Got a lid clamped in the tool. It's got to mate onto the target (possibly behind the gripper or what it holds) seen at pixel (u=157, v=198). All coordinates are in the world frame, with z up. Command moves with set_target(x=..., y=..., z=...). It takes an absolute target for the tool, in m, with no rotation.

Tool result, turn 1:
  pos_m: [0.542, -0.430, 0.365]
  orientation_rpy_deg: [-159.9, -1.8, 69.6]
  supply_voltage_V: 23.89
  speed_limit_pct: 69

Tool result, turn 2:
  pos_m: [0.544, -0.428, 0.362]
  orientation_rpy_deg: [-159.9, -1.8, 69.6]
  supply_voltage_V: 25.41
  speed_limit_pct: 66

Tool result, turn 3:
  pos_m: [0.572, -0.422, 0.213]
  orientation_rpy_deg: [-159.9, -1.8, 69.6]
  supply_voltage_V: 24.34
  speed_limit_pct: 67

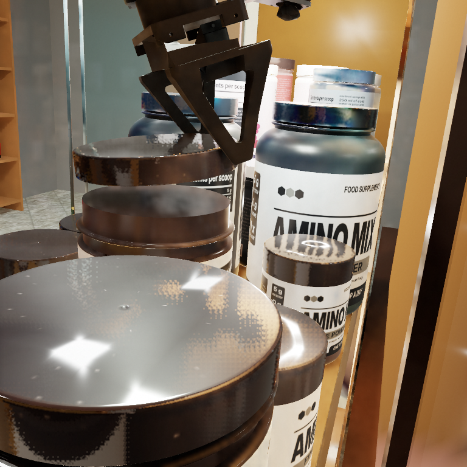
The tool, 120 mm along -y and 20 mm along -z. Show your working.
Now at [0.572, -0.422, 0.213]
Move by [0.000, -0.120, -0.020]
x: 0.572 + 0.000 = 0.572
y: -0.422 - 0.120 = -0.542
z: 0.213 - 0.020 = 0.193
So: set_target(x=0.572, y=-0.542, z=0.193)
